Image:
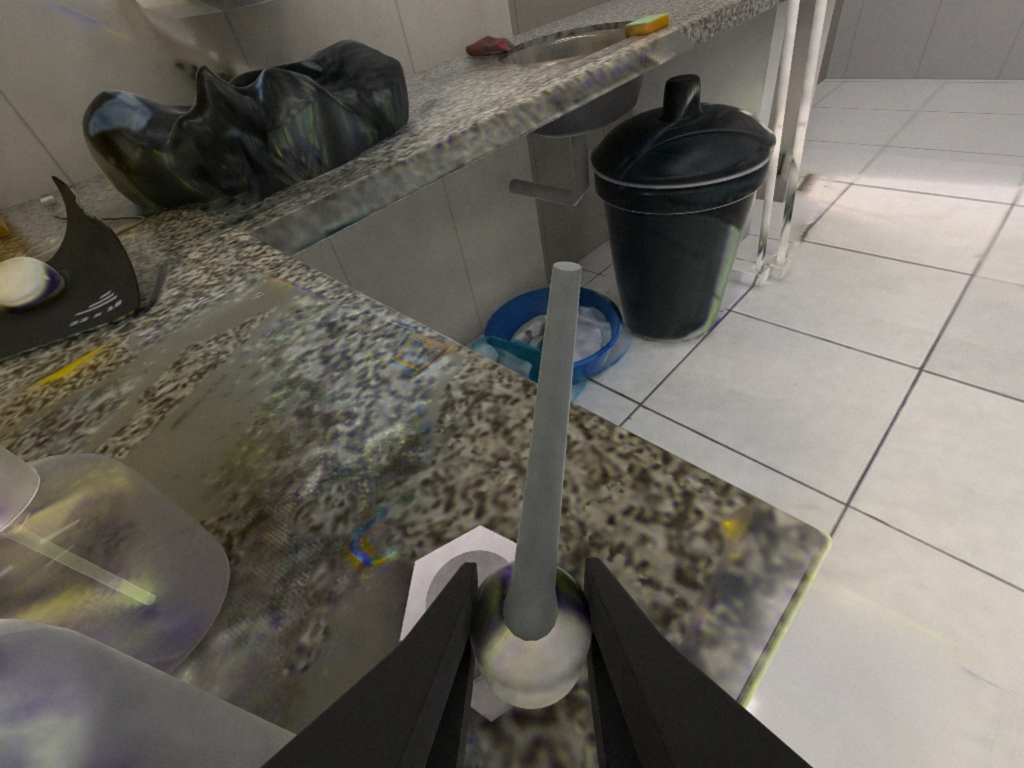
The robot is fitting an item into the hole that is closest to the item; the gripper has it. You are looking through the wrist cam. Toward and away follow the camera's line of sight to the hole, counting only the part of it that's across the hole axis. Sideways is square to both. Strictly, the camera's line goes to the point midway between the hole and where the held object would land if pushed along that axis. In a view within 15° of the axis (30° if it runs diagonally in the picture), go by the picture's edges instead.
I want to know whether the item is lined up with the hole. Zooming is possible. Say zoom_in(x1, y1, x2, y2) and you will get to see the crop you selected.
zoom_in(300, 278, 790, 768)
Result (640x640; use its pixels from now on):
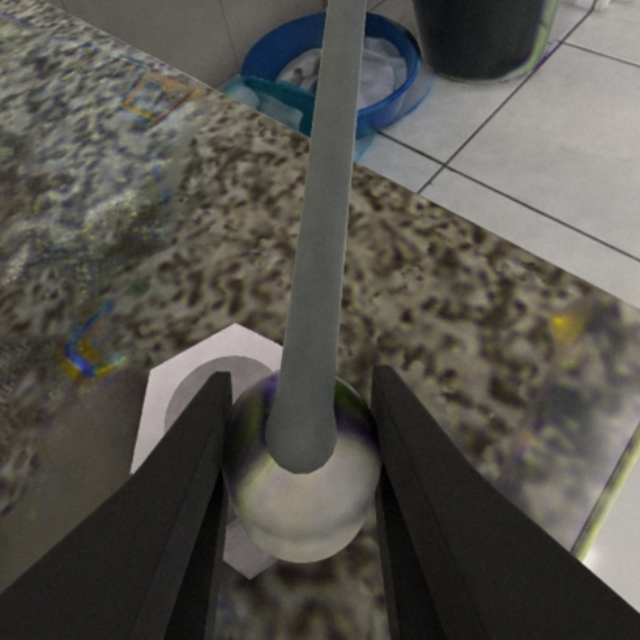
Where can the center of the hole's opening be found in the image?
(225, 415)
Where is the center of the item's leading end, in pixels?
(300, 477)
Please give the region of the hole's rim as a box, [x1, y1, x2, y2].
[164, 355, 288, 485]
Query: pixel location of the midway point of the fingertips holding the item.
(300, 397)
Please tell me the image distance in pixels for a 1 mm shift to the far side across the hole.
4.6
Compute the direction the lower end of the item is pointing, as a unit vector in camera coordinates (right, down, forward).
[0.03, 0.67, 0.74]
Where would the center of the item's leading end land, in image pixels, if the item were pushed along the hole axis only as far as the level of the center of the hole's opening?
(307, 494)
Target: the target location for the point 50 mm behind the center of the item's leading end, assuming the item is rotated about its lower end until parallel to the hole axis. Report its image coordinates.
(243, 334)
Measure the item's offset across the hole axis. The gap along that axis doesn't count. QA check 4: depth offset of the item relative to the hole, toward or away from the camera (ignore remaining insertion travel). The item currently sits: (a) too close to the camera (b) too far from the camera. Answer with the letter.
a
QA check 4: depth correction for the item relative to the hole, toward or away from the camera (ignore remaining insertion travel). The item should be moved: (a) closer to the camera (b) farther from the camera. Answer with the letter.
b
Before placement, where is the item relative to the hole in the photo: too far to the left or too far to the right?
It's too far to the right.
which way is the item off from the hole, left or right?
right
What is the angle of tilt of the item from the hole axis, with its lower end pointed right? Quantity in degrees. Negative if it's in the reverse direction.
-5
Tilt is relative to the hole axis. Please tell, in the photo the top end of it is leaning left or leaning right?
right
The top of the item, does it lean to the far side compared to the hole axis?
no
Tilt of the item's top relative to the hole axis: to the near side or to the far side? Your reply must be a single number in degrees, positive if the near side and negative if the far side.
+8
